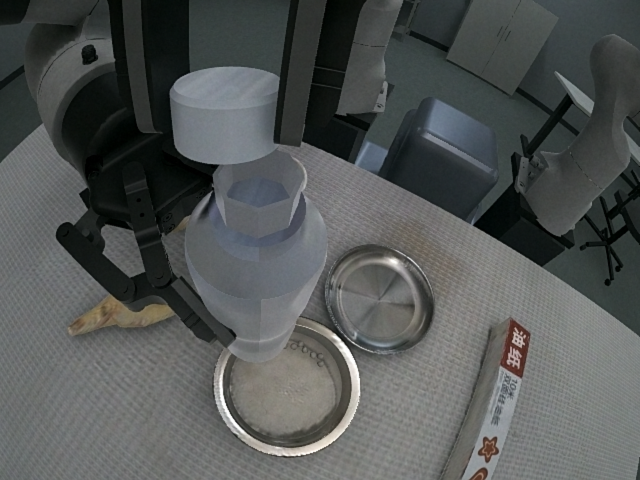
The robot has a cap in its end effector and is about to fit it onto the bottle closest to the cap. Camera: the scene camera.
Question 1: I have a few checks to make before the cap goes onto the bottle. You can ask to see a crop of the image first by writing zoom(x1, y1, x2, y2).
zoom(120, 20, 360, 260)
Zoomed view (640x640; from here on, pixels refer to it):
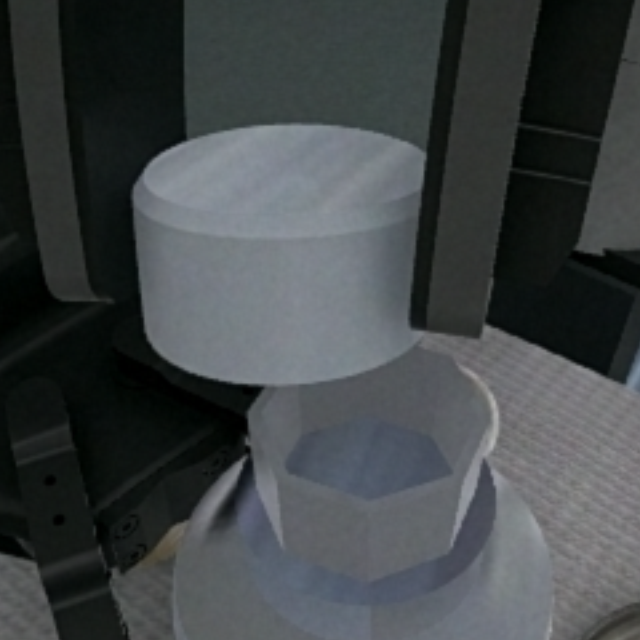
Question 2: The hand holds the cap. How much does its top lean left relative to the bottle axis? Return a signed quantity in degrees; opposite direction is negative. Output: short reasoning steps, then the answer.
Bottom at [287, 306]
10 mm back along its center line: [288, 222]
If it were straight, that would be at [285, 231]
The difference has a component of 1.3 px right
At about 9.8 px/mm, that's 1.3 / 9.8 = 0.1 mm
Its top leans asin(0.1 / 10) = 1° that way, so its bottom points left
Answer: -1
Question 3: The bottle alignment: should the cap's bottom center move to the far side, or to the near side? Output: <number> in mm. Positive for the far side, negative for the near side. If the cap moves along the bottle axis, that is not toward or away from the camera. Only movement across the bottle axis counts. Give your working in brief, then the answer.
Bottom at [287, 306], bottle at [369, 412]
Gap along the axis ≈ 5.7 mm
Pushed straight on, it lands at [289, 345]
Its miss has a component of 69.1 px to the far side
Scale that way ≈ 6.32 px/mm
Offset = 69.1 / 6.32 = 10.9 mm
Answer: -10.9
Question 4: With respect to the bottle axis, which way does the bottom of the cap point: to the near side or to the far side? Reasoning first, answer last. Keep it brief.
If it were straight, the cap would be seen about 51° from end-on
It's seen about 62° from end-on
Its top leans 62 - 51 = 11° to the far side, so its bottom points to the near side
Answer: Near side
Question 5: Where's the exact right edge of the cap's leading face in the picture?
[430, 306]
